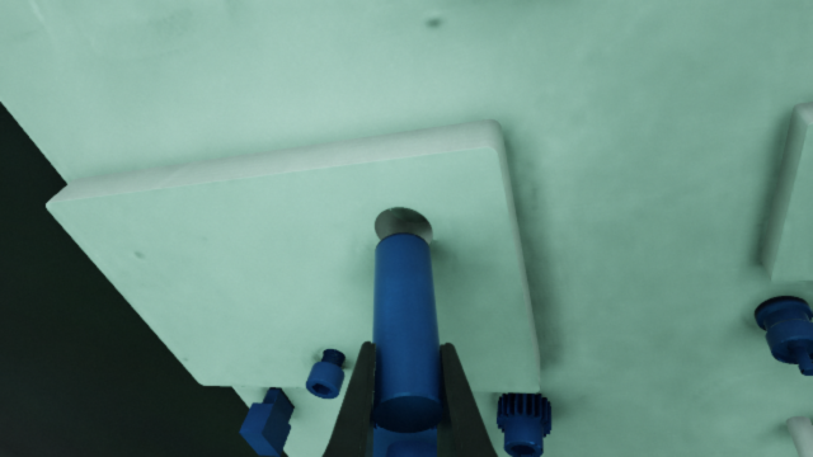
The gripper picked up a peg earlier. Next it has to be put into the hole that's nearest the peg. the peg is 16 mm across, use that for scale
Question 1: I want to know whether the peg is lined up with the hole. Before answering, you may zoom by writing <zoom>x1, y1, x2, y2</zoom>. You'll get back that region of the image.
<zoom>190, 117, 530, 457</zoom>
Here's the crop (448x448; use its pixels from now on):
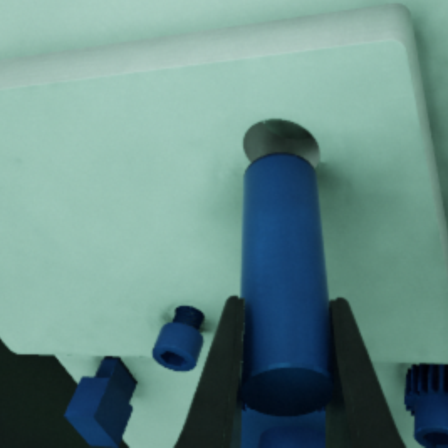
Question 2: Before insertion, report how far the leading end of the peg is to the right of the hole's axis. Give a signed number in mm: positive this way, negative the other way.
1.5
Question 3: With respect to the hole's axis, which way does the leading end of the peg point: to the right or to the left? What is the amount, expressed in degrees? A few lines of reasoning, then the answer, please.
Leading end at (280, 178)
50 mm back along its center line: (288, 392)
If it were straight, that would be at (219, 390)
The difference has a component of 66.3 px to the right
At about 6.26 px/mm, that's 66.3 / 6.26 = 10.6 mm
Its tail end leans asin(10.6 / 50) = 12° that way, so its leading end points to the left
Answer: 12° left
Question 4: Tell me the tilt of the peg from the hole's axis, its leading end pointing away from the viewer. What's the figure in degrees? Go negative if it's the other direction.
4
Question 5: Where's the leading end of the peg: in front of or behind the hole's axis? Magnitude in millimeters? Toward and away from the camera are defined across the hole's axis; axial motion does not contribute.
4.1 mm behind
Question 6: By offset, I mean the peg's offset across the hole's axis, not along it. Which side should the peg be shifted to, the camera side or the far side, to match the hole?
The camera side, 4.1 mm.
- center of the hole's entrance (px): (281, 150)
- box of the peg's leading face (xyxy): [243, 150, 316, 204]
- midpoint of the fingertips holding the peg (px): (290, 320)
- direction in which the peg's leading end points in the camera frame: [-0.03, -0.65, 0.76]
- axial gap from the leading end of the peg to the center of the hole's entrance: 4.4 mm
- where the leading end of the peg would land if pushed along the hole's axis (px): (284, 165)
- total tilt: 13°
